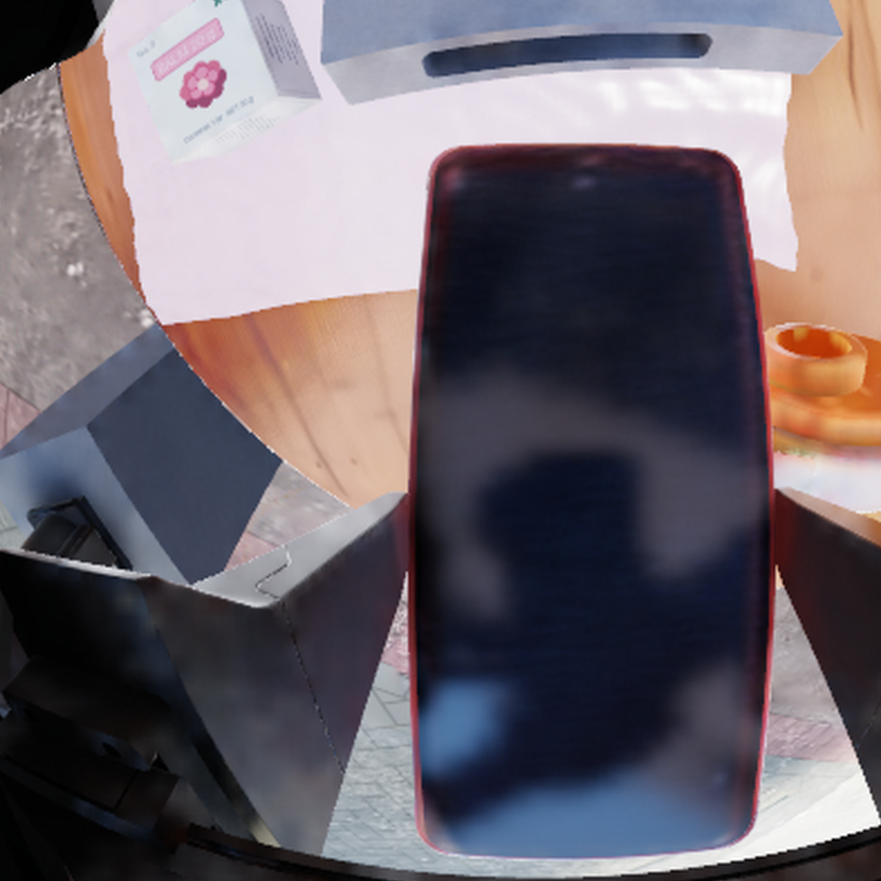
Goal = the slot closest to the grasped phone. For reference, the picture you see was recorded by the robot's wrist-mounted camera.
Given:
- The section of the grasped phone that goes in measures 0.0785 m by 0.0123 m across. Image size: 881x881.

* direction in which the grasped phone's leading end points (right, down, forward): [0.01, -0.99, 0.17]

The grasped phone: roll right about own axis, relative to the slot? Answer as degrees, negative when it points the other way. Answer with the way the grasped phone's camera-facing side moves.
-1.0
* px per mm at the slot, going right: 3.7

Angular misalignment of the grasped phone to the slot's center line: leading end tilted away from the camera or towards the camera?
away

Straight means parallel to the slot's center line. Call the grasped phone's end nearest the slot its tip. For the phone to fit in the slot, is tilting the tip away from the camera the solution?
No
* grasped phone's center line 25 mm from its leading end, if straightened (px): (600, 241)
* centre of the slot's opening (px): (570, 49)
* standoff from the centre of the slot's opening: 31 mm
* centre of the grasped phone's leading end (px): (585, 150)
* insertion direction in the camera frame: [-0.12, -0.99, -0.06]

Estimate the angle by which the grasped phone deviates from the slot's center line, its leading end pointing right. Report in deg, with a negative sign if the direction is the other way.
5.1

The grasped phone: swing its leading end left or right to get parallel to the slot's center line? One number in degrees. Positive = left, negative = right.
5.1
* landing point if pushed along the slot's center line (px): (568, 52)
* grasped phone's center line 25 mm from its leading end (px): (589, 233)
